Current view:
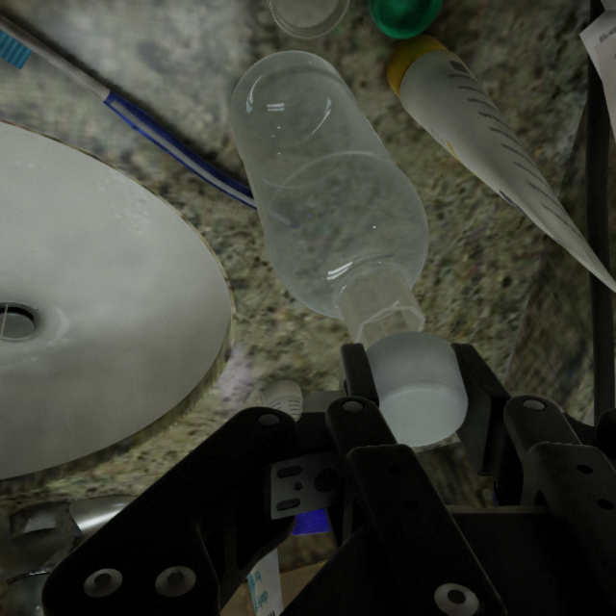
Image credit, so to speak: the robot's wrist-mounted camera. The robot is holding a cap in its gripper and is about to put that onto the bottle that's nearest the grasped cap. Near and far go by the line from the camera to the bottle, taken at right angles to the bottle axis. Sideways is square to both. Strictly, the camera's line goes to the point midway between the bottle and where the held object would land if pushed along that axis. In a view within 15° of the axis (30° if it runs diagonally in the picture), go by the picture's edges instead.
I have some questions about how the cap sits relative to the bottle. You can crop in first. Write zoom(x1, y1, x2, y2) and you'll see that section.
zoom(310, 260, 480, 430)
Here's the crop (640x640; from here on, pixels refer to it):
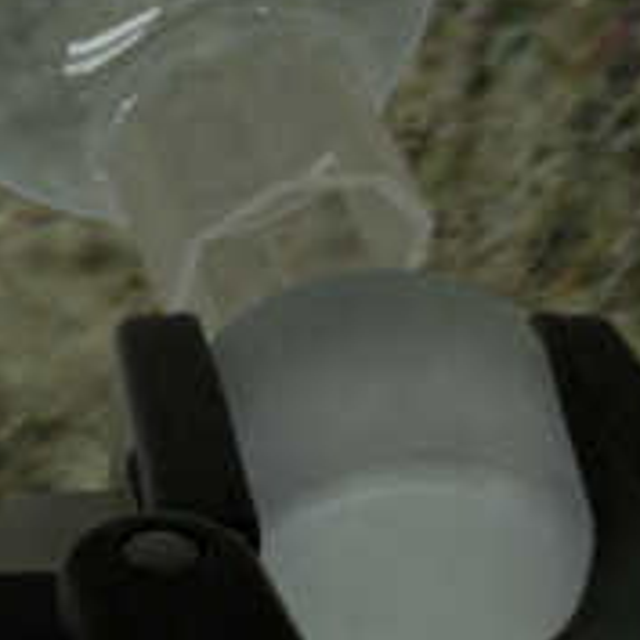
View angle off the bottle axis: 52°
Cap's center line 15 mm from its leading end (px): [394, 551]
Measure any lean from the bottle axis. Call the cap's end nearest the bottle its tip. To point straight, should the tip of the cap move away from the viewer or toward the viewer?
toward
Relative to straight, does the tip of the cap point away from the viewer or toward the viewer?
away
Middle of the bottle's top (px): [300, 271]
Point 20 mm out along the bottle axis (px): [384, 460]
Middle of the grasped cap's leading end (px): [363, 402]
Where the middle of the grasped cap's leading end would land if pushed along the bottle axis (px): [303, 268]
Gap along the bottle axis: 15 mm
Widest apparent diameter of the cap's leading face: 373 px
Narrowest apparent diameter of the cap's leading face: 252 px
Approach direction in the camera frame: [-0.22, -0.70, 0.68]
